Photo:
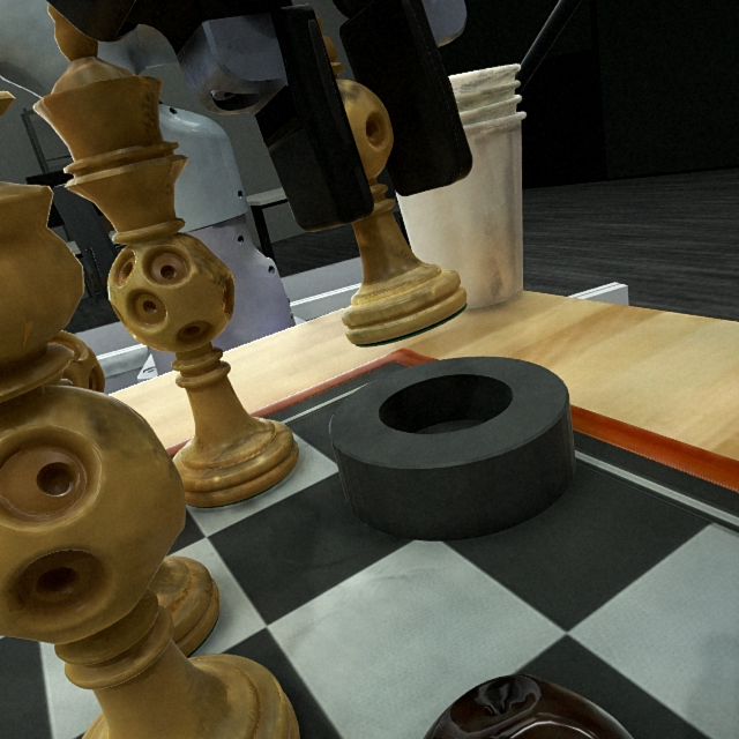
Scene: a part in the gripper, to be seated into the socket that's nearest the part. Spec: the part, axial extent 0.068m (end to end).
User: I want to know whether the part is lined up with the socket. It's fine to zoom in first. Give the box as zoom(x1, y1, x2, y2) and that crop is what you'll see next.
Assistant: zoom(180, 120, 560, 500)
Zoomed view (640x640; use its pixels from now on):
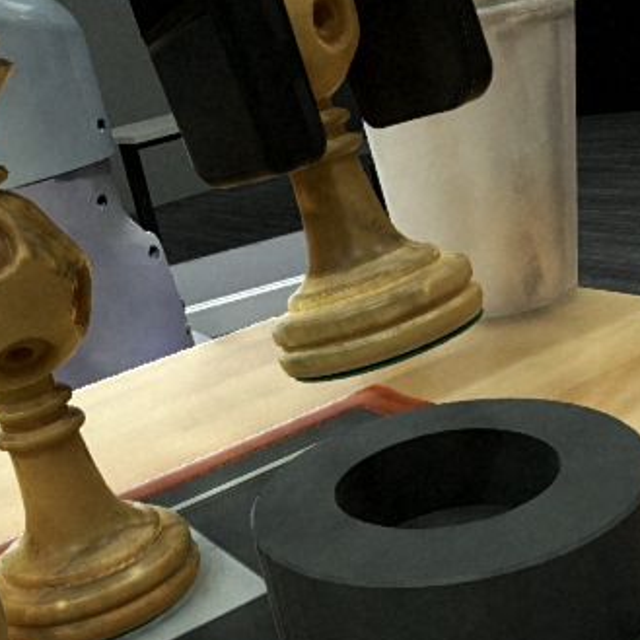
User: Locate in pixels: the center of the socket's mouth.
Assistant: [445, 475]
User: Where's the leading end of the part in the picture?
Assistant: [384, 343]
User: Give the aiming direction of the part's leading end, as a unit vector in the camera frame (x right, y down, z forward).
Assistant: [0.34, 0.90, 0.26]
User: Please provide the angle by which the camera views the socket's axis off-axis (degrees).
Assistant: 65°
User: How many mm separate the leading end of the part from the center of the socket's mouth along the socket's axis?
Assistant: 22.2 mm
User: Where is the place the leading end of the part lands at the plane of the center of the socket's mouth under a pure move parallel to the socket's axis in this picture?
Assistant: [412, 487]
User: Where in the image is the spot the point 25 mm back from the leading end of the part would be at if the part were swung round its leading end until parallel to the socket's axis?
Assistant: [349, 160]
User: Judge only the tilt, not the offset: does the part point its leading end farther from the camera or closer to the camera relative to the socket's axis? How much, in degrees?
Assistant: closer, 5°
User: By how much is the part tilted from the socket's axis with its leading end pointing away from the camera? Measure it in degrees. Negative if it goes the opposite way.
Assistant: -5
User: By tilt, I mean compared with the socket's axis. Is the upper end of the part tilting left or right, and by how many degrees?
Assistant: Left, 8 degrees
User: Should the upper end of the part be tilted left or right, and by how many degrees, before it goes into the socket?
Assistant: Right, 8 degrees
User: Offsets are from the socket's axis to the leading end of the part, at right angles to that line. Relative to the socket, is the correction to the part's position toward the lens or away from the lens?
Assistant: Away from the lens
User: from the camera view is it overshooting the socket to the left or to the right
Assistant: to the left
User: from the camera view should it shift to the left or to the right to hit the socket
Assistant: to the right
